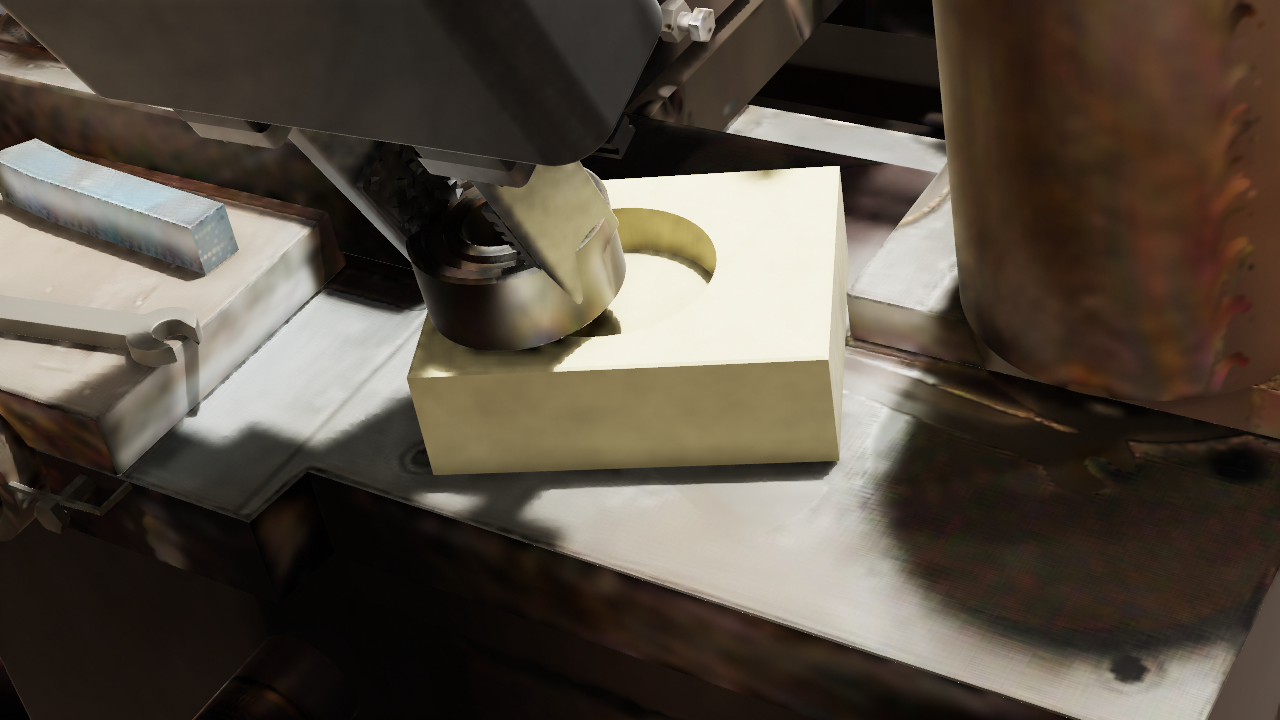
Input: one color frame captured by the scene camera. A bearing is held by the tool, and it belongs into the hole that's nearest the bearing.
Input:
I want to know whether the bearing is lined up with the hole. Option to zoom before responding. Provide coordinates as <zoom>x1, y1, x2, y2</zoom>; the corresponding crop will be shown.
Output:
<zoom>210, 10, 850, 650</zoom>
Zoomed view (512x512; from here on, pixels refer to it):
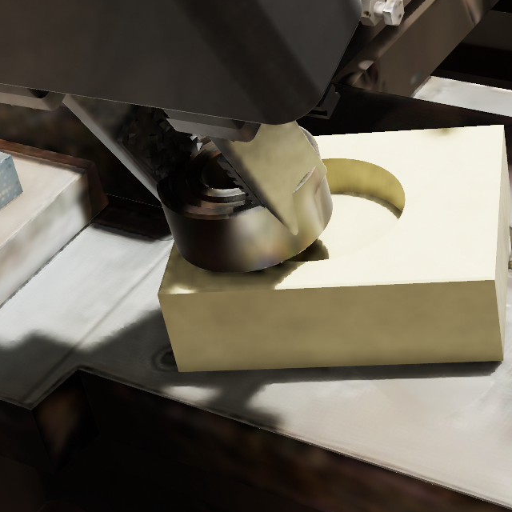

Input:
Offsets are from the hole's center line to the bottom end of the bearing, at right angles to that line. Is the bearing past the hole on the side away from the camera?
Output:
No

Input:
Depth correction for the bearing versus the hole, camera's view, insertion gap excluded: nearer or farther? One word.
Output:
farther

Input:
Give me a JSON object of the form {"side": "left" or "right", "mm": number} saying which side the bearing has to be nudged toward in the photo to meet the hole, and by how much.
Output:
{"side": "right", "mm": 20.6}

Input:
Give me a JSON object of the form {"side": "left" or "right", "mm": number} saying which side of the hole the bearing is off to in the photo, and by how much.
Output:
{"side": "left", "mm": 20.6}

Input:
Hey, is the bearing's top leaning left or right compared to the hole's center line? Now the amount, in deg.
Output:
left, 3.6°

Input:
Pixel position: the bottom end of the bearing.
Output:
(254, 222)

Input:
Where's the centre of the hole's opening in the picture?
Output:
(319, 207)

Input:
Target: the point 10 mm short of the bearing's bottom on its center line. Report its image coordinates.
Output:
(246, 196)

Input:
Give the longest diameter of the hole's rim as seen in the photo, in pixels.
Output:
174 px

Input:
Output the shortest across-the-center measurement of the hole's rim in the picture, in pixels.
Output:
100 px

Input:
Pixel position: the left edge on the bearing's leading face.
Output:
(175, 242)

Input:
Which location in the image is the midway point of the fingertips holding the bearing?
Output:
(246, 189)

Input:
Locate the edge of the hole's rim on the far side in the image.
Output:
(308, 161)

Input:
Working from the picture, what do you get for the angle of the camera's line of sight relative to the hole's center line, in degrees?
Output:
54.9°

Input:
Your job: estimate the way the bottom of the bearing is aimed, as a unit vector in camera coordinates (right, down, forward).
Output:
[0.20, 0.76, 0.62]

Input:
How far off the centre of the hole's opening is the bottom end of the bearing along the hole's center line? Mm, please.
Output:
3.1 mm

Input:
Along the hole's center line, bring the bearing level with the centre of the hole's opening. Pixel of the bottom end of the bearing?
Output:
(255, 230)

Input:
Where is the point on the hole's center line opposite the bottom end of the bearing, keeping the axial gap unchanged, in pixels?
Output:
(317, 199)

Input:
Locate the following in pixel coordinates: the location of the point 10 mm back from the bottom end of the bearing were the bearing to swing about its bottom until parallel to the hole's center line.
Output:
(248, 196)

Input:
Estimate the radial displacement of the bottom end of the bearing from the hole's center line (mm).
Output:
21.2 mm
